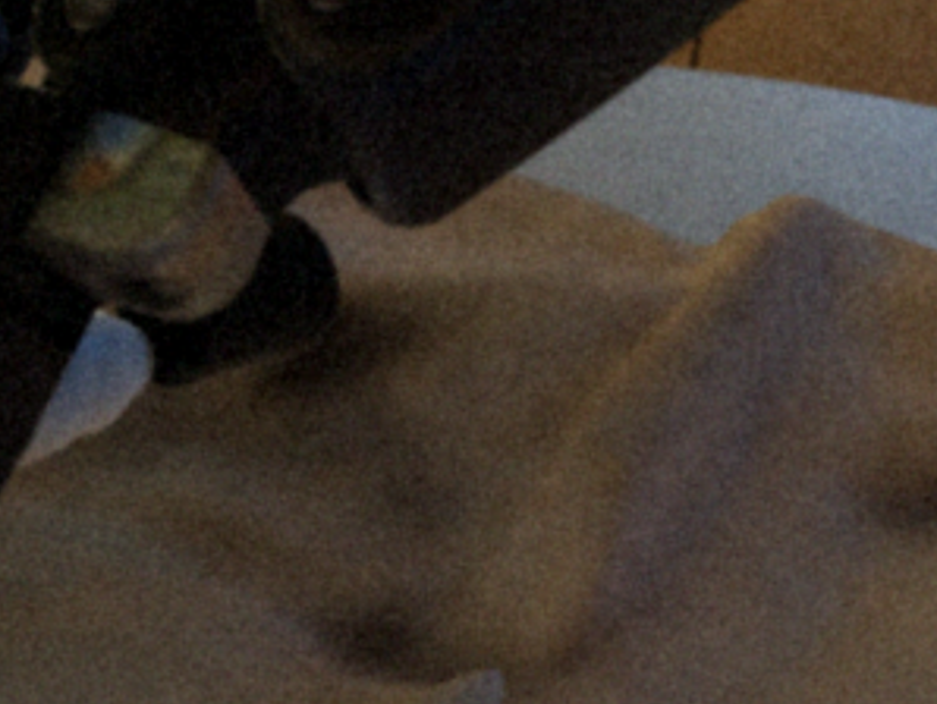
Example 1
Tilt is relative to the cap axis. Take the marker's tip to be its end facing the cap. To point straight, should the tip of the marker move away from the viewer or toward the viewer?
toward

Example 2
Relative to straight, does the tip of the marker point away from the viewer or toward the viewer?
away

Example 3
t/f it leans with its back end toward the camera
true

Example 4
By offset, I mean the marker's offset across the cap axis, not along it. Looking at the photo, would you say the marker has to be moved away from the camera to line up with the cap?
No

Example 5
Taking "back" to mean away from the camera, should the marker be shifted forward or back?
forward

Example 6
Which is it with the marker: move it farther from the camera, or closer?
Move it closer to the camera, 2 mm.

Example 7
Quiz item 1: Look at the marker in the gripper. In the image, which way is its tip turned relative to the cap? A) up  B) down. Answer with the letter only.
B

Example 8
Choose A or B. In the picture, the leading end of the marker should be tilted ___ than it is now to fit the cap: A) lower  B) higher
B

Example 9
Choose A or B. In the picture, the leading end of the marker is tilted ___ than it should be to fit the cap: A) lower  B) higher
A

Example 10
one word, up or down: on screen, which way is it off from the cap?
down

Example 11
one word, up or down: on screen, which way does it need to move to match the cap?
up

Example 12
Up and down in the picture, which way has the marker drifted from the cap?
Down
